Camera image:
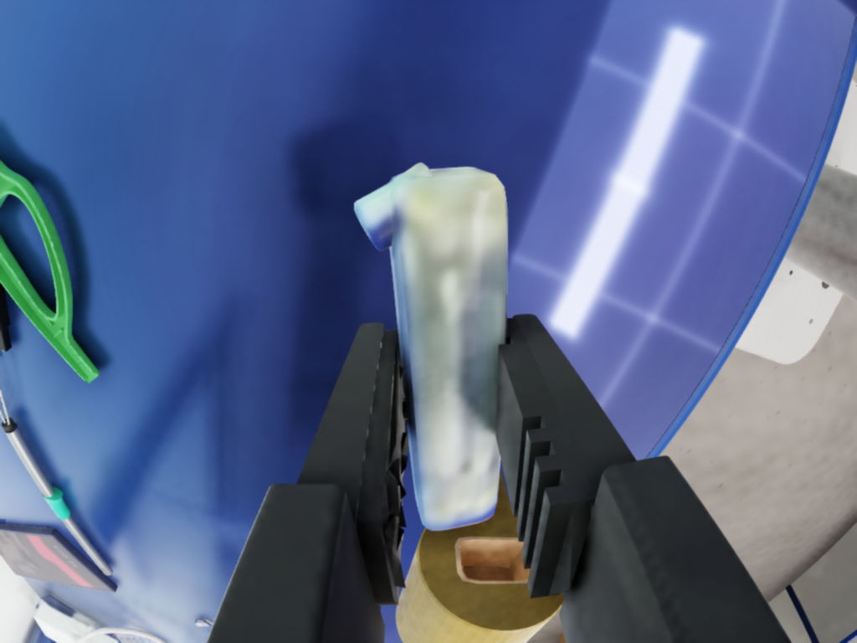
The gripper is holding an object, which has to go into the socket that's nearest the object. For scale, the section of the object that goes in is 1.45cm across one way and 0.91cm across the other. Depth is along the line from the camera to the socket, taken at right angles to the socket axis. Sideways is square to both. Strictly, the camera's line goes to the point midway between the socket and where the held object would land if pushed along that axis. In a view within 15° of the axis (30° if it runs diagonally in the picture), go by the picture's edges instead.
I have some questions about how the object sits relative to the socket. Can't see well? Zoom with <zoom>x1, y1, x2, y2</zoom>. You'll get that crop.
<zoom>240, 253, 630, 643</zoom>
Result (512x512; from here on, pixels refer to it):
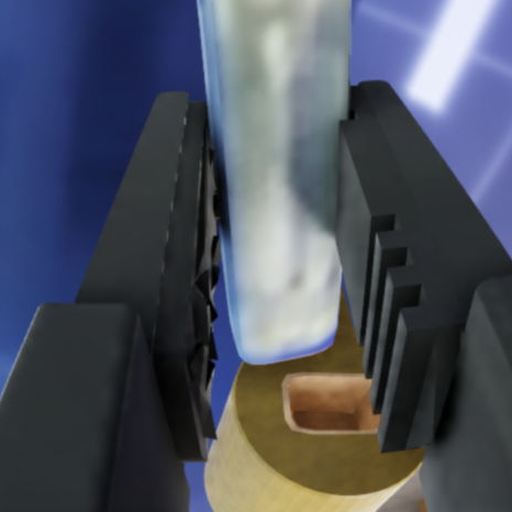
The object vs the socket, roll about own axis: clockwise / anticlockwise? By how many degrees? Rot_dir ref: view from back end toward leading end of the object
Anticlockwise, 8°
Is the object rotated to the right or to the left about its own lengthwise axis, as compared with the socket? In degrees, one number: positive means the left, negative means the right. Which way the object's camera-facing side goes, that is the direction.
-8
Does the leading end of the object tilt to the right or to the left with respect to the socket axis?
Right
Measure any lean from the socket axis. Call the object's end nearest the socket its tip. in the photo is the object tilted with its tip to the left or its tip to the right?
right
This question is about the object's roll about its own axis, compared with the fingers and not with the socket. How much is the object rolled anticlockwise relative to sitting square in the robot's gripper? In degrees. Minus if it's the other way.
9
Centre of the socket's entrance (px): [338, 402]
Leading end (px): [283, 342]
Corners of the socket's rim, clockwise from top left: [286, 374], [379, 377], [390, 429], [292, 430]
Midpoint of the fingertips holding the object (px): [275, 148]
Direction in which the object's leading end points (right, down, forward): [0.06, 0.90, 0.44]
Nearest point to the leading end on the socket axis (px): [356, 372]
